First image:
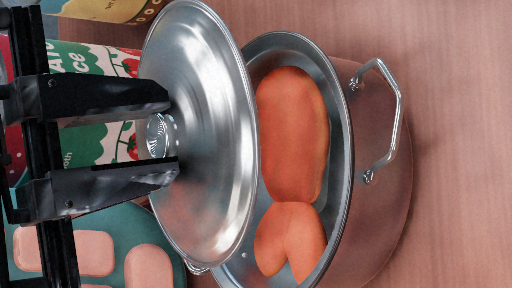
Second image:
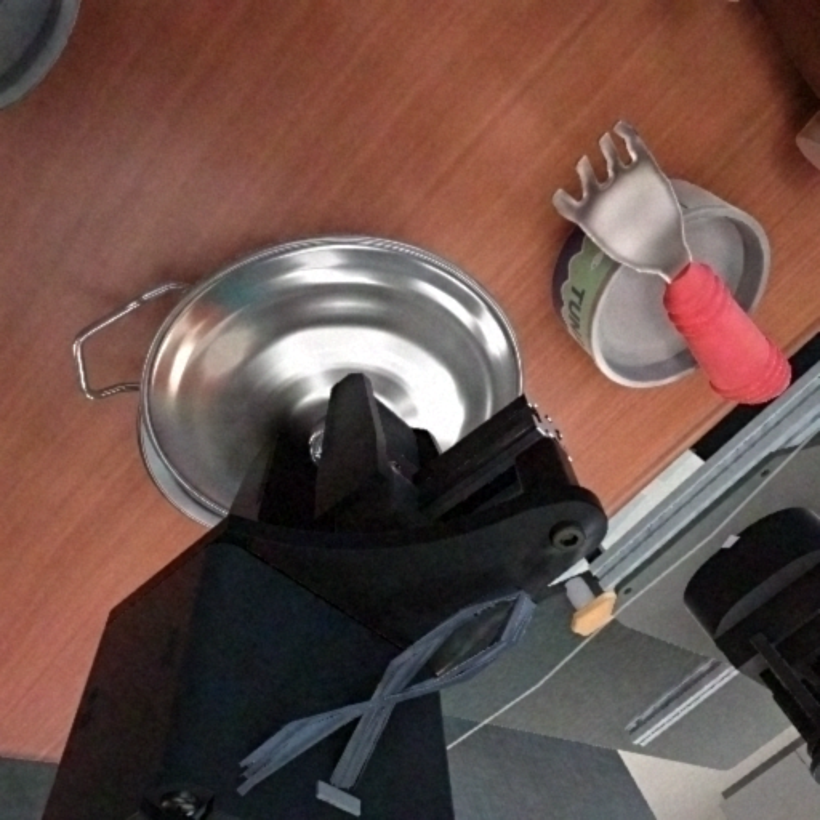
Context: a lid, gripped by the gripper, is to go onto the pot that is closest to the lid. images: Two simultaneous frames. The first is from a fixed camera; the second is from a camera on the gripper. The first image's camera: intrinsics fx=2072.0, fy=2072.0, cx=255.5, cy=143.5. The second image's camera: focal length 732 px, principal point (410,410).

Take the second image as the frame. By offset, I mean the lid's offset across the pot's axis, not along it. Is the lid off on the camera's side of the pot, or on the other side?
the camera's side
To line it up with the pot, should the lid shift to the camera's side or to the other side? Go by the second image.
the other side
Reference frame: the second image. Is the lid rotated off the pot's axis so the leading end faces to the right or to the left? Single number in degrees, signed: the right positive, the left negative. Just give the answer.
11
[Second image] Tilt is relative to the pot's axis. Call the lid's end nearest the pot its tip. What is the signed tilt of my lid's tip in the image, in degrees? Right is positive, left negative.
11°
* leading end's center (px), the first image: (200,132)
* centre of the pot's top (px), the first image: (267,171)
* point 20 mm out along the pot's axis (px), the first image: (218,167)
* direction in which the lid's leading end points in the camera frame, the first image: [0.88, -0.09, 0.47]
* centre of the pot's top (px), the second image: (320,420)
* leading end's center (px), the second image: (338,403)
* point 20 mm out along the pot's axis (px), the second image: (338,466)
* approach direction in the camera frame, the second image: [-0.33, -0.60, 0.73]
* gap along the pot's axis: 18.6 mm
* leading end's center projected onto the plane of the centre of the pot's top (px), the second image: (321,362)
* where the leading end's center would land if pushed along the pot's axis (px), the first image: (244,137)
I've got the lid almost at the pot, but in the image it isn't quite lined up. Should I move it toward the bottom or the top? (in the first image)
bottom
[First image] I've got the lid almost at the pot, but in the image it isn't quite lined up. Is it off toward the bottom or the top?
top
